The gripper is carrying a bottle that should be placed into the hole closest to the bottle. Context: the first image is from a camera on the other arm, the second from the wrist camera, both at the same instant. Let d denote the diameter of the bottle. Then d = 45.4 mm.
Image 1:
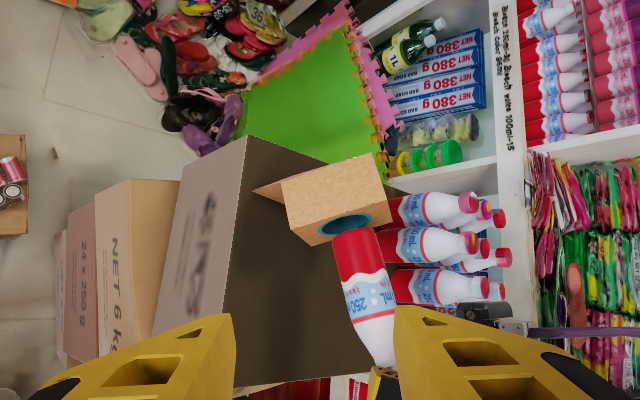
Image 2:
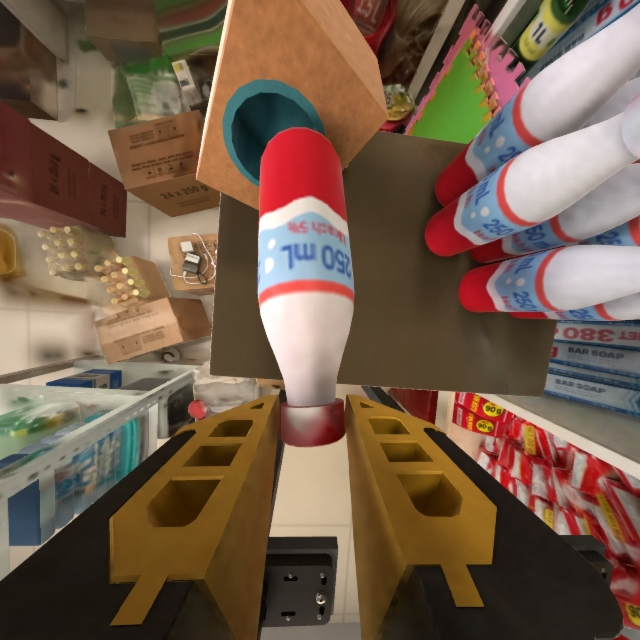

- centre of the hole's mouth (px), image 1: x=344, y=224
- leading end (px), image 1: x=352, y=234
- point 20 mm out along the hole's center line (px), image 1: x=349, y=243
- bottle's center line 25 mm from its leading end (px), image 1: x=358, y=257
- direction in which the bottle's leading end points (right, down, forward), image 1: [-0.22, -0.90, 0.38]
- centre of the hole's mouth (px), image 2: x=277, y=150
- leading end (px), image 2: x=301, y=170
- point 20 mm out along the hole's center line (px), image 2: x=276, y=177
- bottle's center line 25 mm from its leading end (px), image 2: x=302, y=205
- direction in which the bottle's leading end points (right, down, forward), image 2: [-0.06, -0.97, 0.25]
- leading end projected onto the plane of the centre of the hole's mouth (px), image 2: x=301, y=160
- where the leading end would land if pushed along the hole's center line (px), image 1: x=350, y=227
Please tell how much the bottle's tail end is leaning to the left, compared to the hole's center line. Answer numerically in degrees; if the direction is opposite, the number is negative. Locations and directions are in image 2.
-0.9
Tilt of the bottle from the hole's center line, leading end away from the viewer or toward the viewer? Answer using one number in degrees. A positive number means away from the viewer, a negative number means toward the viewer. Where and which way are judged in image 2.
-1.0
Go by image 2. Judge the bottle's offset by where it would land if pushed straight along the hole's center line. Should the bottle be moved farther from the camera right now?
No
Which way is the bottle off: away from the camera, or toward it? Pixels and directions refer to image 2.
away
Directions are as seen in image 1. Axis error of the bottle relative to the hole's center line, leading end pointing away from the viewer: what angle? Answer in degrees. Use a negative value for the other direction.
-1.3
